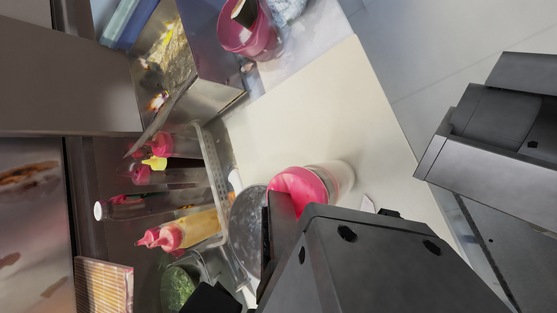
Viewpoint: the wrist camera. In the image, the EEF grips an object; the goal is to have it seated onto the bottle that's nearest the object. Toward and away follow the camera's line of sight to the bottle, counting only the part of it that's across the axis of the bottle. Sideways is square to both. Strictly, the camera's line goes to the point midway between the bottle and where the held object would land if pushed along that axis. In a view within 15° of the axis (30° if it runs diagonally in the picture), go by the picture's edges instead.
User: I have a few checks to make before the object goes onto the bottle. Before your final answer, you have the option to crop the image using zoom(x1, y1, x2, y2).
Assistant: zoom(240, 150, 340, 250)
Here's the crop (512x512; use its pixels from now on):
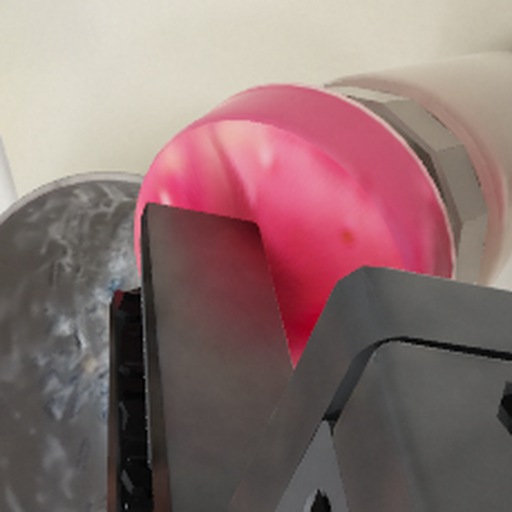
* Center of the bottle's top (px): (328, 224)
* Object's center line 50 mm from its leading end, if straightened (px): (162, 283)
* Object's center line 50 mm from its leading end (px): (145, 347)
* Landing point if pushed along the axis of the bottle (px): (326, 227)
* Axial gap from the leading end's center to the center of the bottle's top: 9.3 mm
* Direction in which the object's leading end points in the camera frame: [0.58, -0.20, 0.79]
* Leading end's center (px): (306, 234)
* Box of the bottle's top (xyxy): [213, 90, 458, 360]
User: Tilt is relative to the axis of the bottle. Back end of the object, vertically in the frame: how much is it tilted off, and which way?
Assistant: 9.8°, down
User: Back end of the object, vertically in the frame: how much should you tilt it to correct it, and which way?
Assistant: 9.8°, up
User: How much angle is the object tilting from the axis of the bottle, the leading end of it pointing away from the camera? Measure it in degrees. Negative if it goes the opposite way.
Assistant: -8.9
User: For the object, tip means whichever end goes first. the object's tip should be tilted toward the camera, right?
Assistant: no
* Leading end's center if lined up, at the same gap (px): (308, 231)
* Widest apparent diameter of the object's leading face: 323 px
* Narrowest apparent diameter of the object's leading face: 250 px
